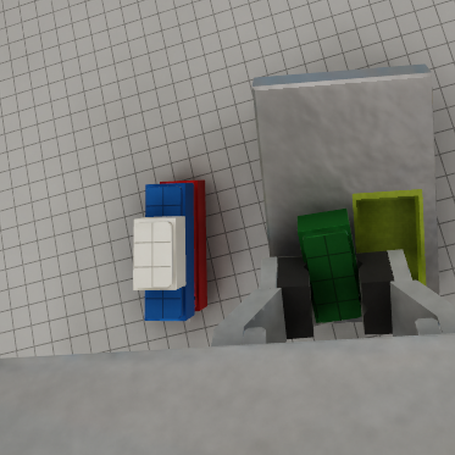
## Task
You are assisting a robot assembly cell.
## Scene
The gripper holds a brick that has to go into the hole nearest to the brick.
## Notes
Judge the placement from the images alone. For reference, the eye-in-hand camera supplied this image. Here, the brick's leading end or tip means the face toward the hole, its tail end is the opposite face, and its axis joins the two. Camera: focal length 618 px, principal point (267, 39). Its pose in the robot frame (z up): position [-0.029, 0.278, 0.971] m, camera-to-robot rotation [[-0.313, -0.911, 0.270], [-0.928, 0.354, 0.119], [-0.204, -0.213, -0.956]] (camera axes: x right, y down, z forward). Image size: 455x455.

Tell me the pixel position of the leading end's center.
(330, 256)
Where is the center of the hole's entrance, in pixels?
(390, 248)
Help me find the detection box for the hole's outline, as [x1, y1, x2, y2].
[356, 195, 423, 298]
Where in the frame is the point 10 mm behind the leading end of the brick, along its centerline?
(332, 275)
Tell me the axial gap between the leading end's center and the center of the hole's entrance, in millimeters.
1.5 mm
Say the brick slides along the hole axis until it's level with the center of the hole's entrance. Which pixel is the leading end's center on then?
(330, 254)
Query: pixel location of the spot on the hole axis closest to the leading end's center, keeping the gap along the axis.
(390, 250)
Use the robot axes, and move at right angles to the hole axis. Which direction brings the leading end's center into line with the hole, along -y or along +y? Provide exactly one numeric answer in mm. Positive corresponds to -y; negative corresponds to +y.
+18.6
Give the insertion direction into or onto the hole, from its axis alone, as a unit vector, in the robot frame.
[0.46, 0.00, -0.89]
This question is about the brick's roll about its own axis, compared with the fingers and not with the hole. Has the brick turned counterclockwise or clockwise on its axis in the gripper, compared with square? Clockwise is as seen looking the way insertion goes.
counterclockwise
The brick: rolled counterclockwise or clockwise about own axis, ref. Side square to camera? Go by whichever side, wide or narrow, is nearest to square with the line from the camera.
counterclockwise
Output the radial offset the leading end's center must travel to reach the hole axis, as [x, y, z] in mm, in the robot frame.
[-4.1, -18.6, -2.1]
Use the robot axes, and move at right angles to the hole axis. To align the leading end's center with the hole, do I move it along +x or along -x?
-x
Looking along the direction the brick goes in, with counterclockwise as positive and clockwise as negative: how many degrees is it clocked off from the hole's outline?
6°
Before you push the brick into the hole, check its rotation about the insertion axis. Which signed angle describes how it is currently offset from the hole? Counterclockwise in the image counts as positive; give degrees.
+6°
